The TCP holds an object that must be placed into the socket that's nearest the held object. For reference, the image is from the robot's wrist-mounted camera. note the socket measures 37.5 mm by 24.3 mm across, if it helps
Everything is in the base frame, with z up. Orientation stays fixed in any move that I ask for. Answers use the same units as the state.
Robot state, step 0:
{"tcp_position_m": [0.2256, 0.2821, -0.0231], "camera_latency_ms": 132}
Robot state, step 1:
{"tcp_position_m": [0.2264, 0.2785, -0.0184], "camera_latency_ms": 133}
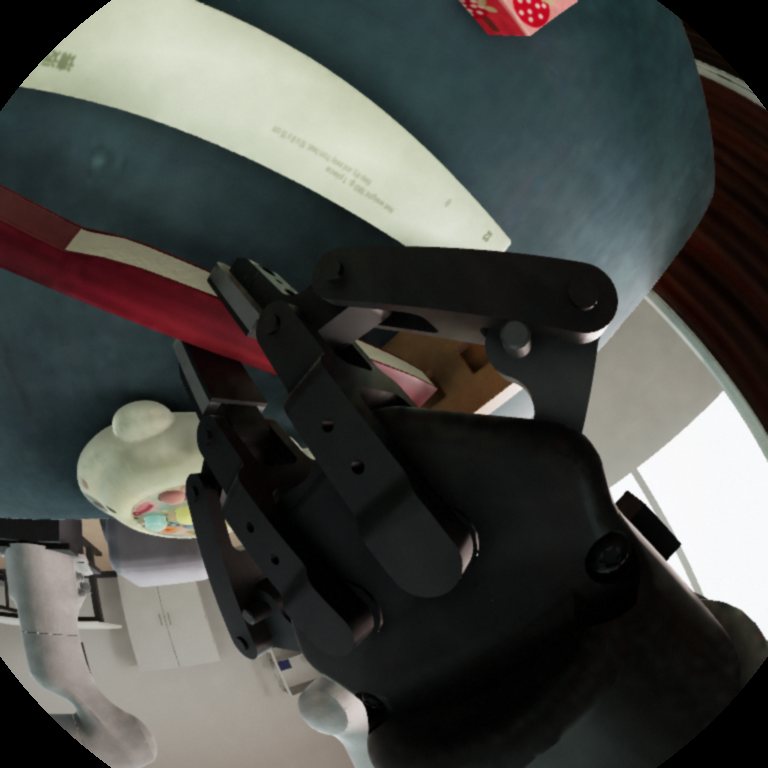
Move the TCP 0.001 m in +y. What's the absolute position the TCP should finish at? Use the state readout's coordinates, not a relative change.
[0.2264, 0.2795, -0.0184]
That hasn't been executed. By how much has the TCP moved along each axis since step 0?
[0.0008, -0.0036, 0.0047]
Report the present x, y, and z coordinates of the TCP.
[0.2264, 0.2785, -0.0184]
